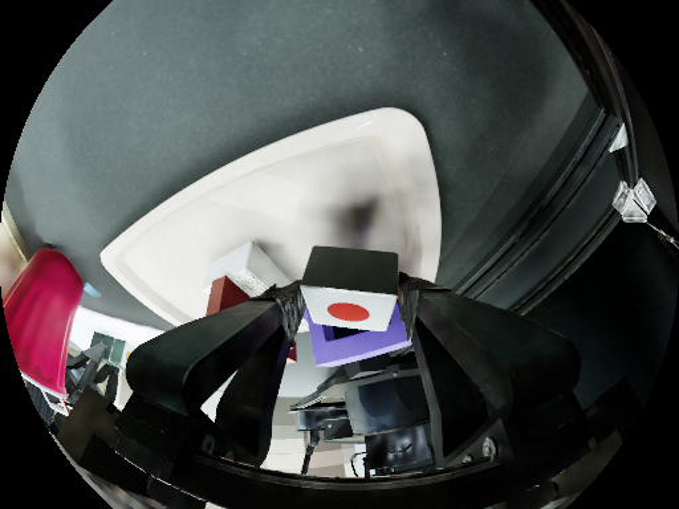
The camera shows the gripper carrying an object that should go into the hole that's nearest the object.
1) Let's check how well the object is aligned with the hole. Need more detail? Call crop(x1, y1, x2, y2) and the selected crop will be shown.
crop(290, 240, 430, 380)
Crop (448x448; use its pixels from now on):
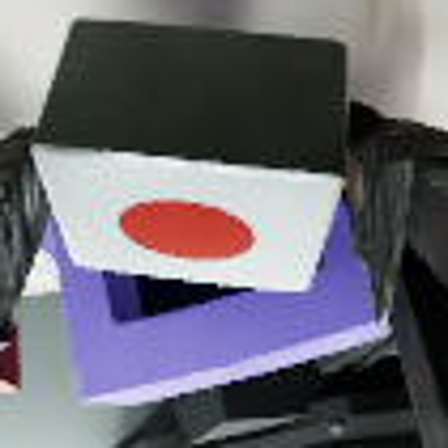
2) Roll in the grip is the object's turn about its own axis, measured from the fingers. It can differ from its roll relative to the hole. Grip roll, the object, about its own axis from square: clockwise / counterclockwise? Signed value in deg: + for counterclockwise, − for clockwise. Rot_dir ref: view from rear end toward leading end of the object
-8
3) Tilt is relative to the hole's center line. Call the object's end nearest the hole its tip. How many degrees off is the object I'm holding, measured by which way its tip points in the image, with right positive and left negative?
-11°
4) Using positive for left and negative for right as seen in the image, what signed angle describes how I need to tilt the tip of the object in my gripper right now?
-11°
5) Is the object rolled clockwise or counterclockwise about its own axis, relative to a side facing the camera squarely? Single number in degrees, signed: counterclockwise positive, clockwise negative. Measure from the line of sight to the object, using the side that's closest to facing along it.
-11
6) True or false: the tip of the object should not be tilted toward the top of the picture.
False
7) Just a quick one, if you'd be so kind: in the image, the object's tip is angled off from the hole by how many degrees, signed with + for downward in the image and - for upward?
+13°
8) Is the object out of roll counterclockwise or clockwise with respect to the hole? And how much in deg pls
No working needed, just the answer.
20° clockwise
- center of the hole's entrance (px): (202, 241)
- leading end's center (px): (197, 225)
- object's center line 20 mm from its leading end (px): (194, 160)
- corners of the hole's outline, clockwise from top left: (90, 215), (289, 154), (324, 267), (113, 327)
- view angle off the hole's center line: 17°
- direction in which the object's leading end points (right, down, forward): [0.07, 0.65, 0.76]
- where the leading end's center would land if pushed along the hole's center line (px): (213, 241)
